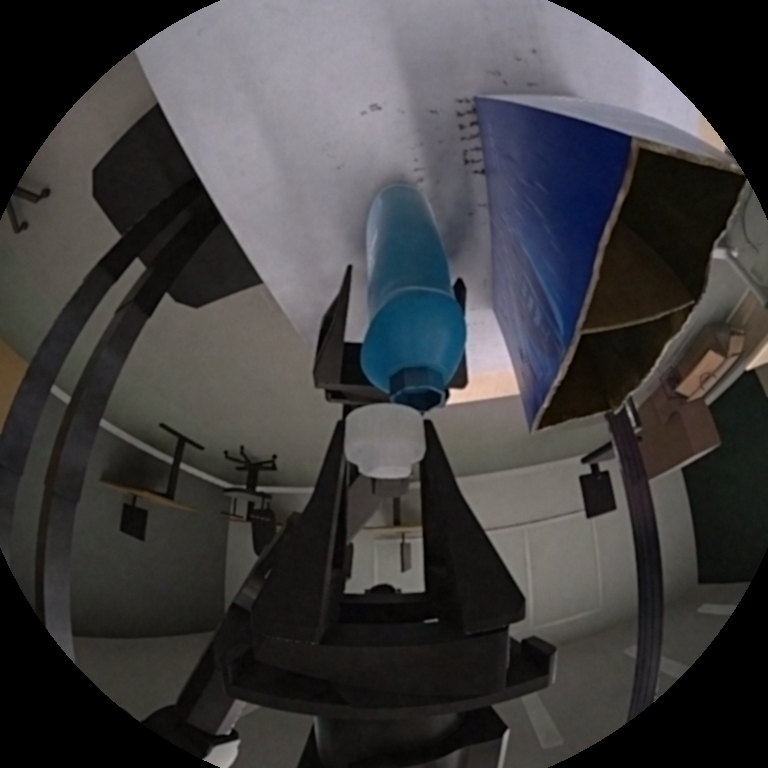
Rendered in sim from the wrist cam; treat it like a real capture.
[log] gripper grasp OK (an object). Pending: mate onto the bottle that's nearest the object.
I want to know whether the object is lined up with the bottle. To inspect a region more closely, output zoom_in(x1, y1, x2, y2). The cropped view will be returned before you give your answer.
zoom_in(300, 320, 530, 550)
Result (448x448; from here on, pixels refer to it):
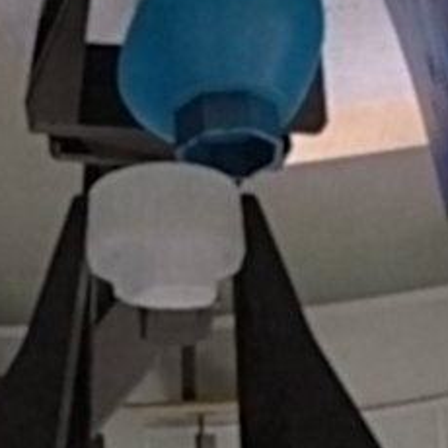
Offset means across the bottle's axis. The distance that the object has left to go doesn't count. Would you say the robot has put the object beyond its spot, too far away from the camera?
No
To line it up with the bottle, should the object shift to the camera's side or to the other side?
the other side
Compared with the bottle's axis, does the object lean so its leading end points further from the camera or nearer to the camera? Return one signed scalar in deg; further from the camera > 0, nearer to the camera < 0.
+1
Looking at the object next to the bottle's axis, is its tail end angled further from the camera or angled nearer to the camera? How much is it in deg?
Nearer, 1°
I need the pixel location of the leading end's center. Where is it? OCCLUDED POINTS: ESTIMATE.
(164, 200)
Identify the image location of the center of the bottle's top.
(229, 157)
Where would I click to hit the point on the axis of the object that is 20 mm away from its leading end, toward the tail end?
(166, 292)
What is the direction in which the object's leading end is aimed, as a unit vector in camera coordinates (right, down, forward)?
[-0.01, -0.83, 0.56]
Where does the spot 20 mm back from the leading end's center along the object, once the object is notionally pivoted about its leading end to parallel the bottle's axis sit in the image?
(166, 292)
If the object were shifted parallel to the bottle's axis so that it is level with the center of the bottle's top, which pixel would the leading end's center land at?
(163, 143)
